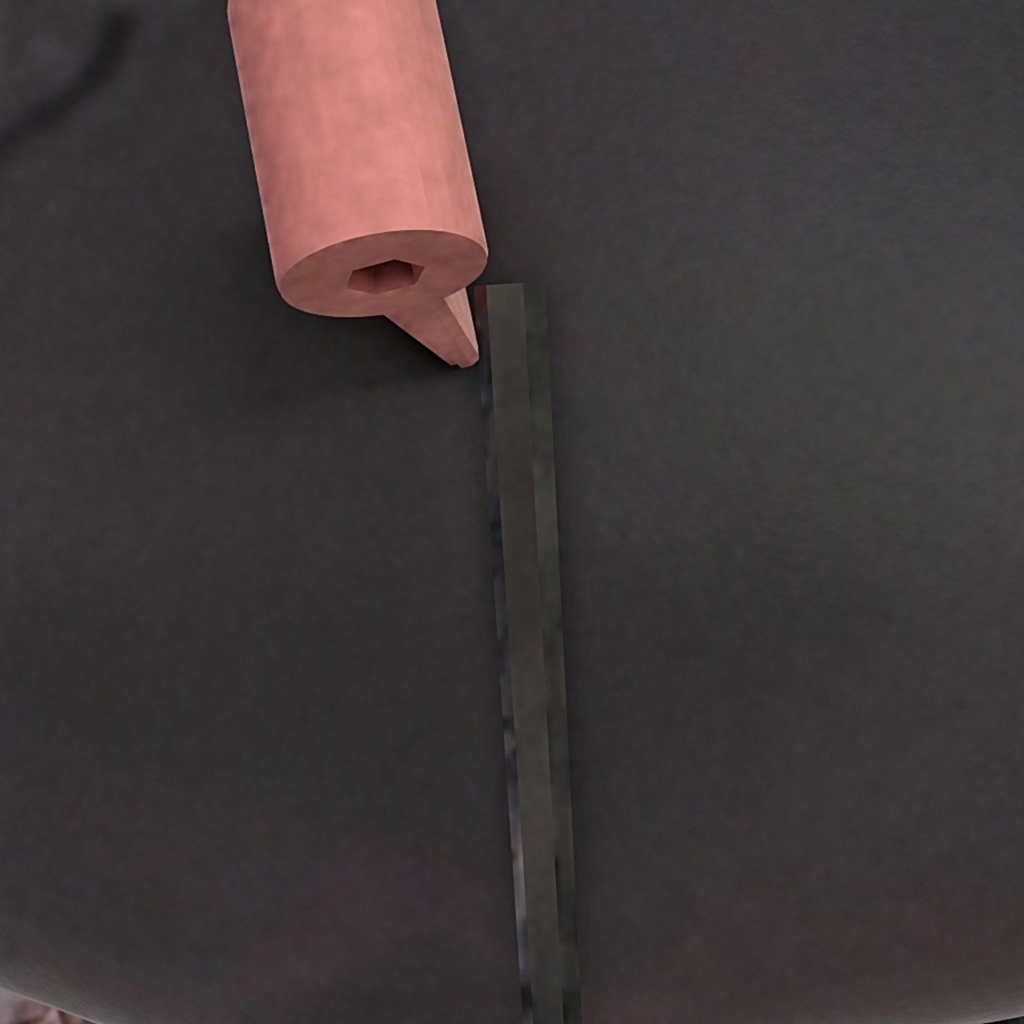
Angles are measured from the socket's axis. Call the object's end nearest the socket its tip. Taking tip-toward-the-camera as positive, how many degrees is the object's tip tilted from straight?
20 degrees
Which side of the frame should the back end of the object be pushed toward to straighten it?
Right
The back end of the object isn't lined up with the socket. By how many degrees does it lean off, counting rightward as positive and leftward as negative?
-8°
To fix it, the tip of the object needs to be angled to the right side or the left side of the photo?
It needs to be angled to the left side.
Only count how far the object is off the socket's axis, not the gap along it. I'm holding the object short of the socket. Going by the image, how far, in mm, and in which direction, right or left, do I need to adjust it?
9 mm, left
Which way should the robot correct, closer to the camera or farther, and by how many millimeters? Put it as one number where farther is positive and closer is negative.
+2 mm
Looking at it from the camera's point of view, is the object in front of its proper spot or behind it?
front
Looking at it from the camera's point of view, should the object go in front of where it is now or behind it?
behind
